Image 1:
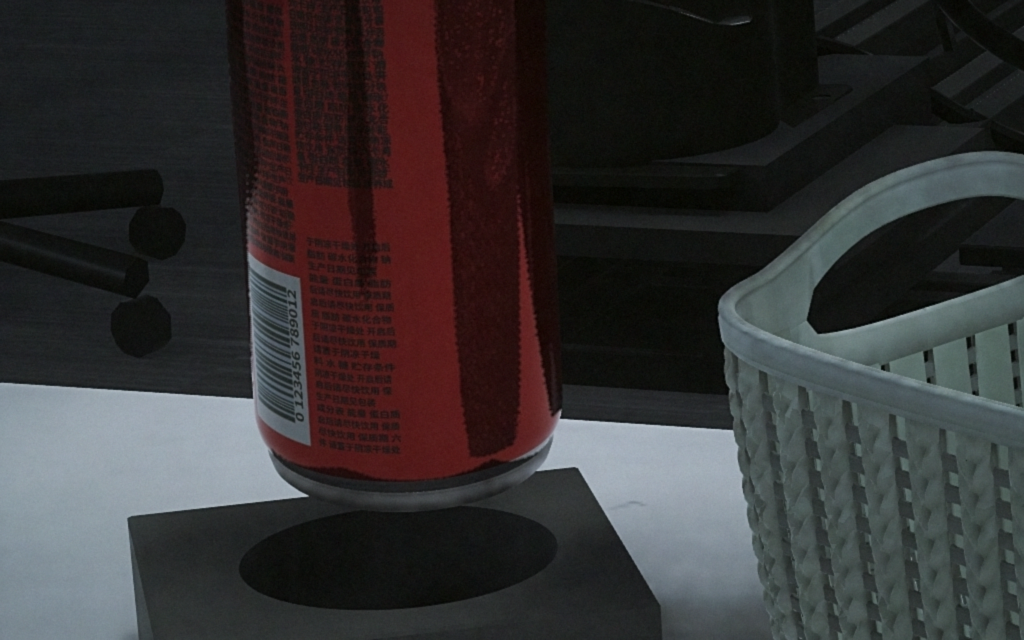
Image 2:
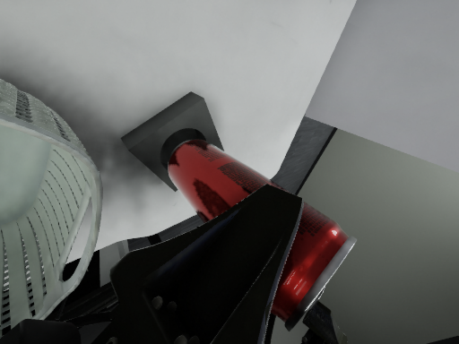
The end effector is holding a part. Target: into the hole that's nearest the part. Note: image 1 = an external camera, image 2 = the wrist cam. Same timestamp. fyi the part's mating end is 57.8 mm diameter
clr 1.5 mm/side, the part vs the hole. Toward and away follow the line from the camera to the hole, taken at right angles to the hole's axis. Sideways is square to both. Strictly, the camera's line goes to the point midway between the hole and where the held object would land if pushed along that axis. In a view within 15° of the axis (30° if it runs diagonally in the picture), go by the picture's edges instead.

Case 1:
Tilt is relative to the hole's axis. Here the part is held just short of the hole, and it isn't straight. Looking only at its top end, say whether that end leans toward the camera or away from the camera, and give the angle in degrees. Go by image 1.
Toward the camera, 8.1°
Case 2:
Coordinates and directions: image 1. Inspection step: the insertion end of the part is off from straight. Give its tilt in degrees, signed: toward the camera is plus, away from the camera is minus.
-8.1°
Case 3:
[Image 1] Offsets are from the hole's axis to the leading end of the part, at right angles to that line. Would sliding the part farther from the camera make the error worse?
No
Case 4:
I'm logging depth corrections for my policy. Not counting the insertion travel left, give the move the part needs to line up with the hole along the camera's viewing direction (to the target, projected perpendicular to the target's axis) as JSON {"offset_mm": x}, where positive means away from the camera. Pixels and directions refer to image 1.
{"offset_mm": 1.7}
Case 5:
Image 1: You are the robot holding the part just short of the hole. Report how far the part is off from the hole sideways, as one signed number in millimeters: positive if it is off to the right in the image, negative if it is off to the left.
+3.9 mm
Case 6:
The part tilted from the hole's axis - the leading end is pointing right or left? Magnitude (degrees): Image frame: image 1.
Left, 1.2°
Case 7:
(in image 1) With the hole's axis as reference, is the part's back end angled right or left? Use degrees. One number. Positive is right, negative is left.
1.2
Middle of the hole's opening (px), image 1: (398, 555)
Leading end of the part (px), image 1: (411, 452)
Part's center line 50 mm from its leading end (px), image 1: (398, 205)
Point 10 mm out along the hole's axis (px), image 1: (394, 505)
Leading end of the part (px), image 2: (191, 161)
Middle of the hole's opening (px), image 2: (185, 152)
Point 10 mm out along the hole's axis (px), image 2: (190, 156)
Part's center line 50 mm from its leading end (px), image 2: (216, 184)
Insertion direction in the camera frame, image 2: [-0.65, -0.53, 0.55]
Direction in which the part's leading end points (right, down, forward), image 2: [-0.60, -0.45, 0.66]
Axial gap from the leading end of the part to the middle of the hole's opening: 20.9 mm
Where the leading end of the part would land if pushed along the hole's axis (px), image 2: (182, 153)
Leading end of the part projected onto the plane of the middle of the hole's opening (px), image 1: (419, 556)
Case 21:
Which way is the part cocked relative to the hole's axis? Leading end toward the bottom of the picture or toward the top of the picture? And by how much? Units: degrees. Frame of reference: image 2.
Down, 1.0°
